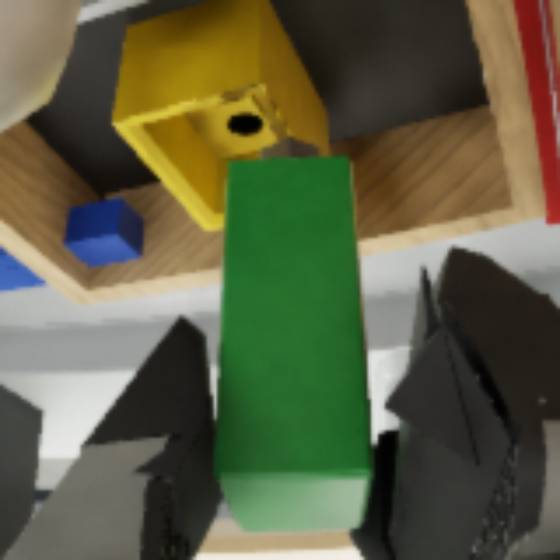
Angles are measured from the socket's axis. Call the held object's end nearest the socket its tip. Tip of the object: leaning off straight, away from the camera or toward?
Away

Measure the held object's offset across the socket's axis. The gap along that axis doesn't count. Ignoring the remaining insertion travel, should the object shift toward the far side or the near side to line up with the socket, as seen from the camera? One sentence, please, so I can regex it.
It should shift toward the far side.

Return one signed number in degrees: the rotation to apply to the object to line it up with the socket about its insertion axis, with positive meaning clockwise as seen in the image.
-17

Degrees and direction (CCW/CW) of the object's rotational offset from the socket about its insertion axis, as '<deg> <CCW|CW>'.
17 CW

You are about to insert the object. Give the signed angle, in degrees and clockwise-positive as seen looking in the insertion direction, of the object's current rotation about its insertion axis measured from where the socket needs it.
+17°

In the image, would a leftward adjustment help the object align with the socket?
Yes
